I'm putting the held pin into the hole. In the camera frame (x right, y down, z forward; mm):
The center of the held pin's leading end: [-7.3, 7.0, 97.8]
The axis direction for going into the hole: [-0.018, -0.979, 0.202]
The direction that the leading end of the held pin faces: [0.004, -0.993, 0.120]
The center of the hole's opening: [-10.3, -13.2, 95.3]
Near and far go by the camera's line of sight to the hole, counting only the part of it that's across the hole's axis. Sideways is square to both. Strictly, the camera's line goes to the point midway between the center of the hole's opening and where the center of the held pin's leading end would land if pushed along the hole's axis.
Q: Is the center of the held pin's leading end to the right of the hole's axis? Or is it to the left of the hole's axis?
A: Right
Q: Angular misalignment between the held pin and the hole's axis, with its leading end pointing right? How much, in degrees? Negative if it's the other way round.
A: +1
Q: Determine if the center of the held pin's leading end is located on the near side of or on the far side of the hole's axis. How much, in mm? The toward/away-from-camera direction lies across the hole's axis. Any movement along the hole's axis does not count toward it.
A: Far side, 6.4 mm
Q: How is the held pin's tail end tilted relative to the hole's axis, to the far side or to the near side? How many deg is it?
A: Far side, 5°
